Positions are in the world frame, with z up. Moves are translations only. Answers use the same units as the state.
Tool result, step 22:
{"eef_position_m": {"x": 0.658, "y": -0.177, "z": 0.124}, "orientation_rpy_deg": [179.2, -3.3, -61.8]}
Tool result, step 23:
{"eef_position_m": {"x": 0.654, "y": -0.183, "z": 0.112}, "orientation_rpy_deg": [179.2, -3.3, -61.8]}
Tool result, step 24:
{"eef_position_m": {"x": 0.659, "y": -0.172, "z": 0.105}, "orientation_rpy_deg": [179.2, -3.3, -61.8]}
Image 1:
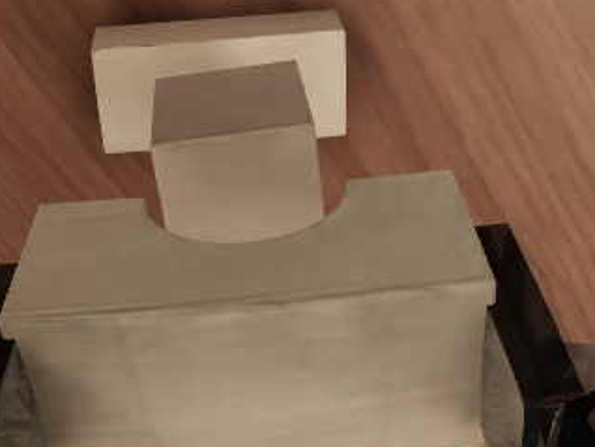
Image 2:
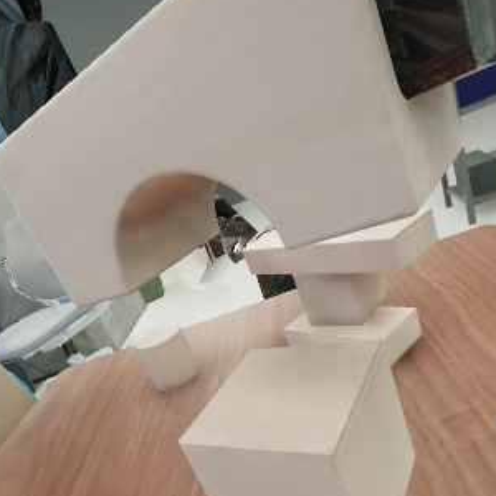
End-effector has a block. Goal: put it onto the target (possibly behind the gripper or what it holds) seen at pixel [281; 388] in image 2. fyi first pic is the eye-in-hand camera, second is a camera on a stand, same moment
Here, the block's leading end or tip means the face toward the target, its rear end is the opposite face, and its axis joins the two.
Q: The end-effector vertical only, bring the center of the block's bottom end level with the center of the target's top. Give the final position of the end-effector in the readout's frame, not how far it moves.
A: {"x": 0.659, "y": -0.172, "z": 0.079}
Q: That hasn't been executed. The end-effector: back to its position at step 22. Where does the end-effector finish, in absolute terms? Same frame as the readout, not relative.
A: {"x": 0.658, "y": -0.177, "z": 0.124}
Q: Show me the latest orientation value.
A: [179.2, -3.3, -61.8]
